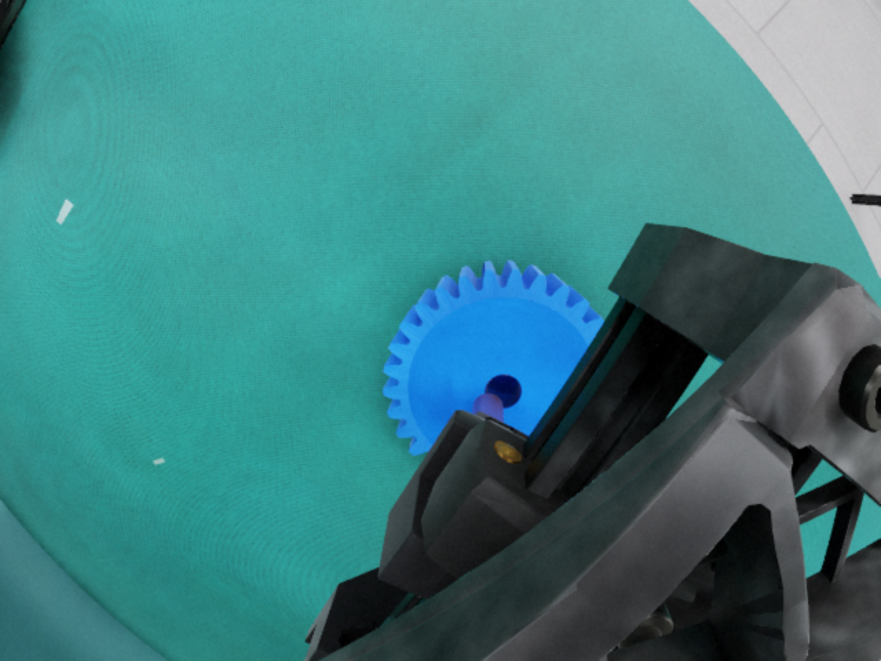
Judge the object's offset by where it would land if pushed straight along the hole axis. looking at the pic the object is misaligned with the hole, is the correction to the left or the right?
to the right

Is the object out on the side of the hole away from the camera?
Yes
